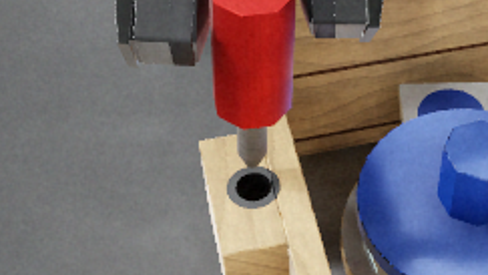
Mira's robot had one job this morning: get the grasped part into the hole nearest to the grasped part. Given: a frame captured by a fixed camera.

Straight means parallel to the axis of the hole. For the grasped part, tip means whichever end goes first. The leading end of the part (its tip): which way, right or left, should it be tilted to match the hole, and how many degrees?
Right, 4°
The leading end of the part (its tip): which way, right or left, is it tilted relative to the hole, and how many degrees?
Left, 4°
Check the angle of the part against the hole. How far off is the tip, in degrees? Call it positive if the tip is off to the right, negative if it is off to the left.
-4°
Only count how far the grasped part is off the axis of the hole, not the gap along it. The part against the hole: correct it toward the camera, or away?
toward the camera
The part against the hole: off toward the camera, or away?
away
